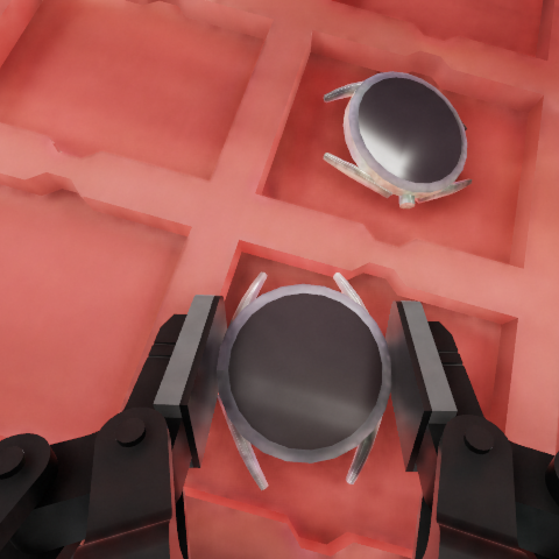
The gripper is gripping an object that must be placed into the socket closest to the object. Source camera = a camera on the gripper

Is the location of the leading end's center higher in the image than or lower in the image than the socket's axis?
higher
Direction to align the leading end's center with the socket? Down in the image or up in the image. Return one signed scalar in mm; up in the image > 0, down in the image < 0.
-5.8
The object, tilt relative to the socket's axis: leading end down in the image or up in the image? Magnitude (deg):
down, 2°
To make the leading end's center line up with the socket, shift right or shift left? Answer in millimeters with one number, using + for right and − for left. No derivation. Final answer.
14.4
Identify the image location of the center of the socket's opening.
(352, 394)
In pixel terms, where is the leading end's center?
(302, 372)
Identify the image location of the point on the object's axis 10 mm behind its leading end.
(307, 367)
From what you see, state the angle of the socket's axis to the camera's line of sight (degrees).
10°
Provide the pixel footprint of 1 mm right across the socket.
3.4
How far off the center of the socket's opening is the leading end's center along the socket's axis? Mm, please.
Can't tell exactly from nearly end-on: probably 1 to 15 mm. A side view would settle it.
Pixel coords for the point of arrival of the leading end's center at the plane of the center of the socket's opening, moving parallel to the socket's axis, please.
(302, 373)
